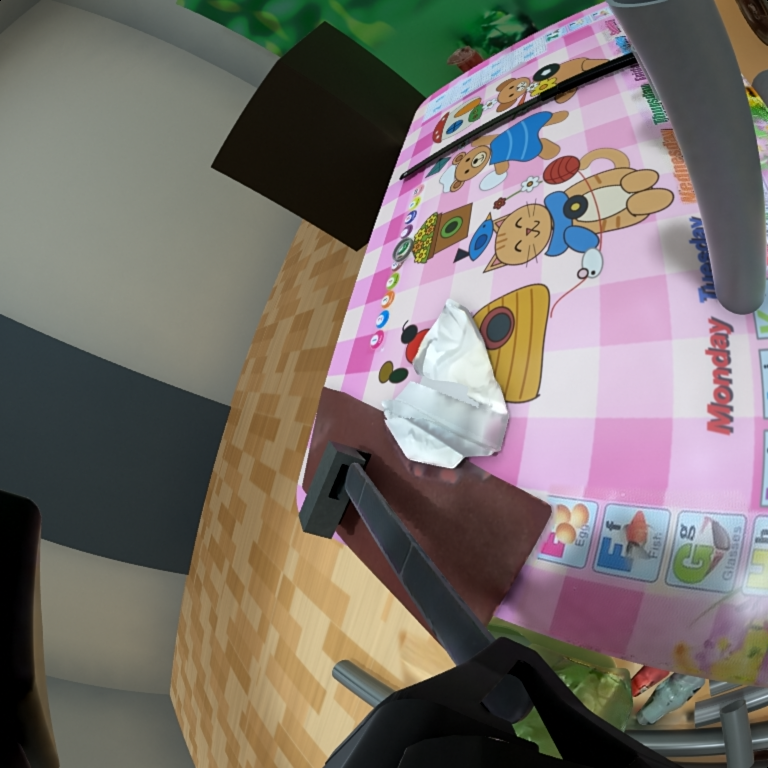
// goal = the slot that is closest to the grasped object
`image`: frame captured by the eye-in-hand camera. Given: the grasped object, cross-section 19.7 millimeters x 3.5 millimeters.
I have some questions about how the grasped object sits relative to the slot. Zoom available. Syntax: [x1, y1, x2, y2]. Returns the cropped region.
[290, 420, 420, 550]
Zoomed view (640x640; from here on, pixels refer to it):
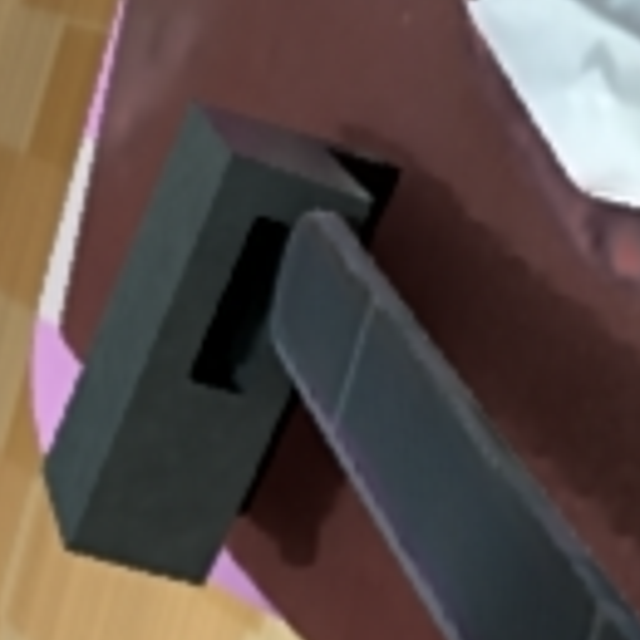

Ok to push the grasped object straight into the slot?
Not yet. Swing the grasped object's rear end 5° up in the image, pivoting on its leading end. Roll it 7° clockwise, as seen from its rear end. Shift the grasped object 5.8 mm left and 6.6 mm down in the image. Then guide it straight in.
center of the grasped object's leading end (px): [293, 259]
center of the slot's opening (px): [250, 307]
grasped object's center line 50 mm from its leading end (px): [415, 446]
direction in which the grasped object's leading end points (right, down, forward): [-0.34, -0.20, 0.92]
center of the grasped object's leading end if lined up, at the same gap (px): [252, 309]
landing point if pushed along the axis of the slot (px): [291, 256]
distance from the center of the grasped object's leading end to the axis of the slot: 8.8 mm
